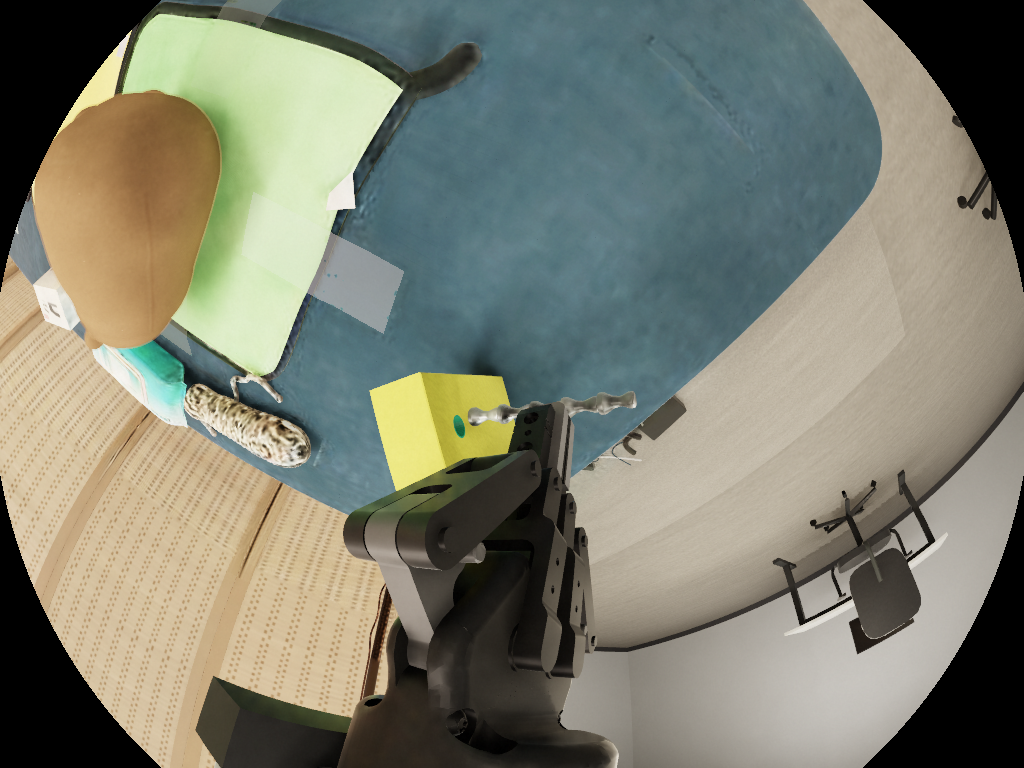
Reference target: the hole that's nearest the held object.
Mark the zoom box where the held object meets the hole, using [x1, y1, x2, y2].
[430, 370, 540, 480]
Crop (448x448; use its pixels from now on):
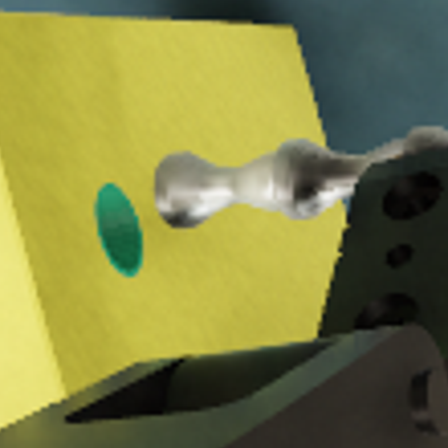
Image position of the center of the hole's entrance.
[119, 230]
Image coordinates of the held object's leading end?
[173, 191]
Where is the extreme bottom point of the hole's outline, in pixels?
[131, 271]
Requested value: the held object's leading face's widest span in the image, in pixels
76 px
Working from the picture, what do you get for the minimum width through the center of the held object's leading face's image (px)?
44 px
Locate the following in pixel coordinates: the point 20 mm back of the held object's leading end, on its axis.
[308, 178]
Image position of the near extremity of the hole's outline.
[101, 235]
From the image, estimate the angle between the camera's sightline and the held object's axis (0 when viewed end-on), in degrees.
55°
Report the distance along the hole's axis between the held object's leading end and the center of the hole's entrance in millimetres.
7.4 mm
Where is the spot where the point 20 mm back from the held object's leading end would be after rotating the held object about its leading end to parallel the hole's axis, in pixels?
[317, 150]
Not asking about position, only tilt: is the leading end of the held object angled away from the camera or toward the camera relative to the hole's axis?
away
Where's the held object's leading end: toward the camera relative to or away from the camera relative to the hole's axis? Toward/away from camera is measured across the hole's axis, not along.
away
